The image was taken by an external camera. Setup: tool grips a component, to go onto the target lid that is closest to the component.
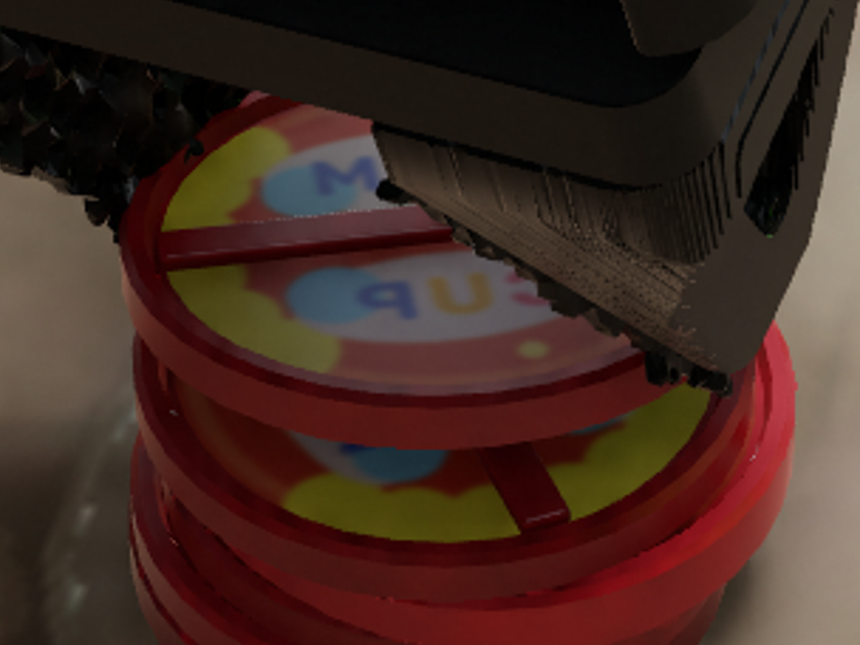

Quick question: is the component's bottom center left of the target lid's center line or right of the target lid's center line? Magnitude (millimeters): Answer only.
0 mm

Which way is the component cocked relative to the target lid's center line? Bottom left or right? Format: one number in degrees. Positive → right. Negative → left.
0

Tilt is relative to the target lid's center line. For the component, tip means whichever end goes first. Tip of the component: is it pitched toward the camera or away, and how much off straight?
Toward, 8°

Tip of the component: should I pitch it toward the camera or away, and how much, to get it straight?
Away, 8°

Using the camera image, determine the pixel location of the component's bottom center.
[439, 261]

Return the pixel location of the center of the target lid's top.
[444, 336]

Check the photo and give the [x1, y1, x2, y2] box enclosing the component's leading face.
[122, 97, 756, 448]

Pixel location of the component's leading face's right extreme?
[756, 255]

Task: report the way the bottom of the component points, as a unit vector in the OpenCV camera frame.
[0.02, 0.85, 0.53]

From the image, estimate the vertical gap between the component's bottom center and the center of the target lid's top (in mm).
8

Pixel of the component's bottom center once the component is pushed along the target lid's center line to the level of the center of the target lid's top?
[440, 334]
